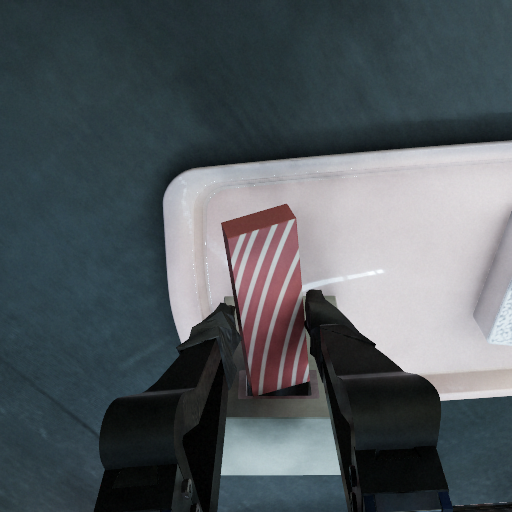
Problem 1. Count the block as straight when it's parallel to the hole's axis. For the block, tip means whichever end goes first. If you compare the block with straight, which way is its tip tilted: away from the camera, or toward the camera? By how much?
Away from the camera, 2.4 degrees
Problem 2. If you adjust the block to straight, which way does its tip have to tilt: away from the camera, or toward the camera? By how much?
Toward the camera, 2.4 degrees
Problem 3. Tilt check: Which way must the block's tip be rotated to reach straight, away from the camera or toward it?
The tip must be rotated 2.4° toward the camera.
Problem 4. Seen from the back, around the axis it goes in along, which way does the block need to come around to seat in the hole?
Clockwise
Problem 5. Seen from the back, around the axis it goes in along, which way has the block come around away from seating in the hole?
Counterclockwise
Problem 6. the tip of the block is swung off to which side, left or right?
right
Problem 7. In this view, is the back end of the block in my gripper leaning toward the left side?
Yes
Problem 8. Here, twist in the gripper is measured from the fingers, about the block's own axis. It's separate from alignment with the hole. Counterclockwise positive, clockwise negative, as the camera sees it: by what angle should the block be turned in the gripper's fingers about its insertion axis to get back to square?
-14.9°
